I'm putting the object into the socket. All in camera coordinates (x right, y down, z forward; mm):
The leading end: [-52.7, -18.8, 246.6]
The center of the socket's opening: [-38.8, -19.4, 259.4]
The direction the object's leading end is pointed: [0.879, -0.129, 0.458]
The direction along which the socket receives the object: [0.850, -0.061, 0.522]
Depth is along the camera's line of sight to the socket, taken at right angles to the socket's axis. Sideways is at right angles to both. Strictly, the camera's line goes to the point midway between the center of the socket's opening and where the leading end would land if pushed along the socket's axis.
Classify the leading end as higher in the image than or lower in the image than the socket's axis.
Higher

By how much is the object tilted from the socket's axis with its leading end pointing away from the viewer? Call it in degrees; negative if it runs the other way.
-4

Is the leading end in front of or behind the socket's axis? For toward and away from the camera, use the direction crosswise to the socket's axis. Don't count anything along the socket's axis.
In front

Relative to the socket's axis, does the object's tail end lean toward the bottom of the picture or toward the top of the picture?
Down
